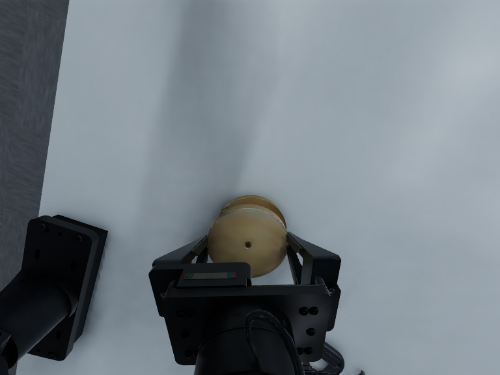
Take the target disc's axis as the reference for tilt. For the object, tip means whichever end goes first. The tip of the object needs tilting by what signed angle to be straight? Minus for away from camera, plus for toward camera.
-6°
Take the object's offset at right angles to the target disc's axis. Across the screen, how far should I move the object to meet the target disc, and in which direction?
3.9 mm to the right
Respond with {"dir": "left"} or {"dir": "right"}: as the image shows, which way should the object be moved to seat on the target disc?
{"dir": "right"}
